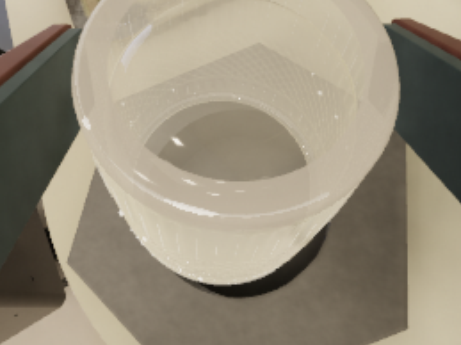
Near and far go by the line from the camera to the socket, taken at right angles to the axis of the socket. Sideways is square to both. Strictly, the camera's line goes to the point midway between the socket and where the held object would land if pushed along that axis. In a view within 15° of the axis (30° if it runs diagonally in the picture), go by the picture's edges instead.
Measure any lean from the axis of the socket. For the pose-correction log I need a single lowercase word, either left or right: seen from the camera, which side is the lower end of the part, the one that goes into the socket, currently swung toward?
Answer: left
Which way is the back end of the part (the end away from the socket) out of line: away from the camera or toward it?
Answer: Toward it
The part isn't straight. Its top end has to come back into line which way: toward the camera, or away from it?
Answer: away
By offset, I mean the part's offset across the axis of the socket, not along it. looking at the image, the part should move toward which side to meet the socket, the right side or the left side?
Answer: the right side
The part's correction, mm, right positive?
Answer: 2 mm
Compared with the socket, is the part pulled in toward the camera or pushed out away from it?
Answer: Pushed out
